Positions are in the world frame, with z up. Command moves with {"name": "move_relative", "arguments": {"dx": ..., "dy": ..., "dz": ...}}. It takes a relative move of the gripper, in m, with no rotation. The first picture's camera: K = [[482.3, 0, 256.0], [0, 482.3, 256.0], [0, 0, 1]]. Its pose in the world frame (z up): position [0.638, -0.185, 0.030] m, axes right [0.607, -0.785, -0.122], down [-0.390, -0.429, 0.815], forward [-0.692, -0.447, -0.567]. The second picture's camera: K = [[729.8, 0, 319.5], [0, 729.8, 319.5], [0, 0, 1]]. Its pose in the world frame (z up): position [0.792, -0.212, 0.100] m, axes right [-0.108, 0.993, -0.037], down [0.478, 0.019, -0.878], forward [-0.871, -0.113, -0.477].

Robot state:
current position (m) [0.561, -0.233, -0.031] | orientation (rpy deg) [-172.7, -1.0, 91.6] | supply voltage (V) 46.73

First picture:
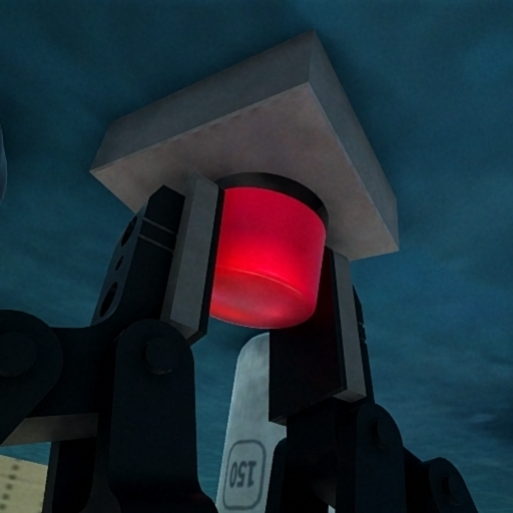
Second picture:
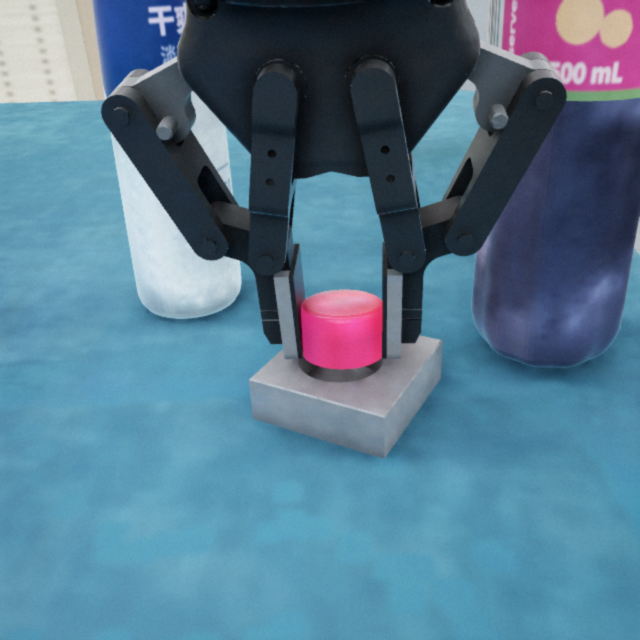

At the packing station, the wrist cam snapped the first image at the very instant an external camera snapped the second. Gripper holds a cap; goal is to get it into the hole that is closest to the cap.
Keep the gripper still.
{"name": "move_relative", "arguments": {"dx": 0.000, "dy": 0.000, "dz": 0.000}}
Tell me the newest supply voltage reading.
46.73 V
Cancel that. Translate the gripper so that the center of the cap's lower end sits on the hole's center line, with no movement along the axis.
{"name": "move_relative", "arguments": {"dx": -0.002, "dy": -0.001, "dz": 0.000}}
